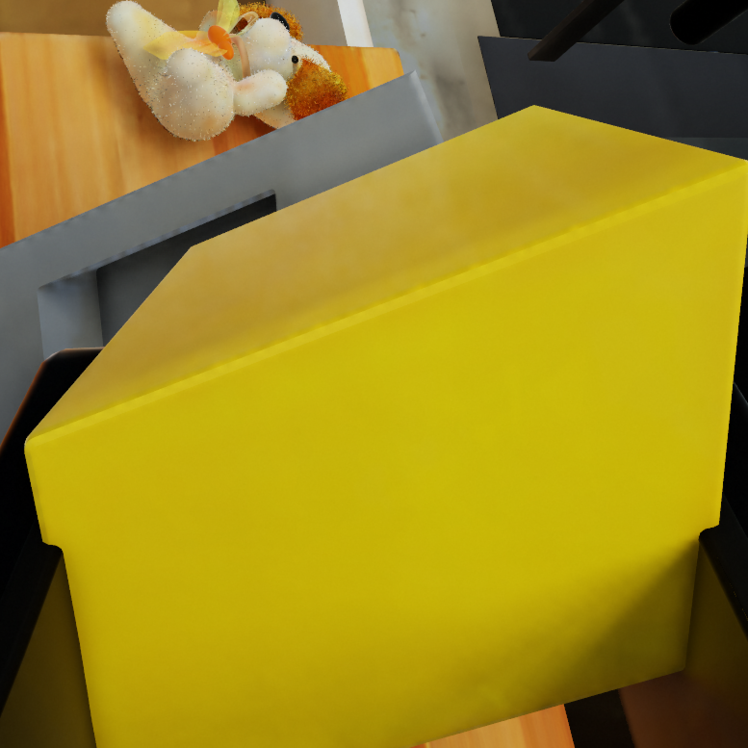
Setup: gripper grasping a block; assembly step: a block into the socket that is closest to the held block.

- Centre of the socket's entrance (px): (162, 335)
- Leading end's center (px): (363, 308)
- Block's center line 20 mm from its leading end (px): (366, 390)
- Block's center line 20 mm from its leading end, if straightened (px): (363, 351)
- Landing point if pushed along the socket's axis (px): (363, 275)
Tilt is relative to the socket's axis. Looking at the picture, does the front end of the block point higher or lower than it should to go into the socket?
higher
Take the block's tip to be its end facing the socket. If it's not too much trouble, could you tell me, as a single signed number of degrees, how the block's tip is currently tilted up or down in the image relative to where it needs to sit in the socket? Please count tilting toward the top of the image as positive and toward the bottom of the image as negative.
+9.7°
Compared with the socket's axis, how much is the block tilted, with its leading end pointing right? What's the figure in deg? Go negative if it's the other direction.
-0.8
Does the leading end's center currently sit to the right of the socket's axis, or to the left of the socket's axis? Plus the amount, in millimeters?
30 mm right
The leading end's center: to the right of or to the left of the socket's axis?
Right
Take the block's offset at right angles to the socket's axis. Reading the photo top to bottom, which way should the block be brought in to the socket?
Toward the bottom
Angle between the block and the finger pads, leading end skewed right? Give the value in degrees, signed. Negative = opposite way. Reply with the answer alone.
-0.3
